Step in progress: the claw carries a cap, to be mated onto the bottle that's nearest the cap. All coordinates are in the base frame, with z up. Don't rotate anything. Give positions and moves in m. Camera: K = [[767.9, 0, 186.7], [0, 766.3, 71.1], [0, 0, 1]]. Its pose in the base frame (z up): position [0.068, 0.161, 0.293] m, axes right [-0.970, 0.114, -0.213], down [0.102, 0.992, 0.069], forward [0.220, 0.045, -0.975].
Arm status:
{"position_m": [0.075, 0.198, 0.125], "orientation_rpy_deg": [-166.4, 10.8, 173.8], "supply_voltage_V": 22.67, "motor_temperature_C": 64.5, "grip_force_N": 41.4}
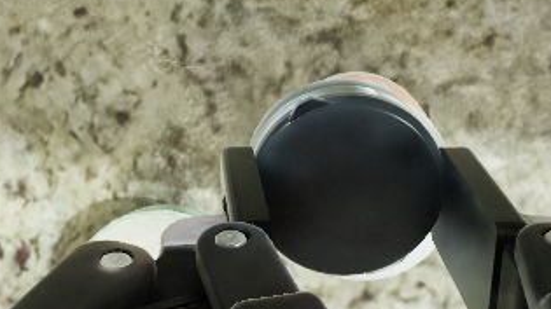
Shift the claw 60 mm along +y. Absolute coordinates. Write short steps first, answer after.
Now at [0.075, 0.198, 0.125]
Move by [0.000, 0.060, 0.000]
x: 0.075 + 0.000 = 0.075
y: 0.198 + 0.060 = 0.258
z: 0.125 + 0.000 = 0.125
Final answer: [0.075, 0.258, 0.125]
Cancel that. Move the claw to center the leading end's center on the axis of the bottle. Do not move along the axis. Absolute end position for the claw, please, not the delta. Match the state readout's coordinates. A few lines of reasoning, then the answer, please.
Now at [0.075, 0.198, 0.125]
Move by [-0.003, 0.013, 0.000]
x: 0.075 - 0.003 = 0.072
y: 0.198 + 0.013 = 0.211
z: 0.125 + 0.000 = 0.125
Final answer: [0.072, 0.211, 0.125]
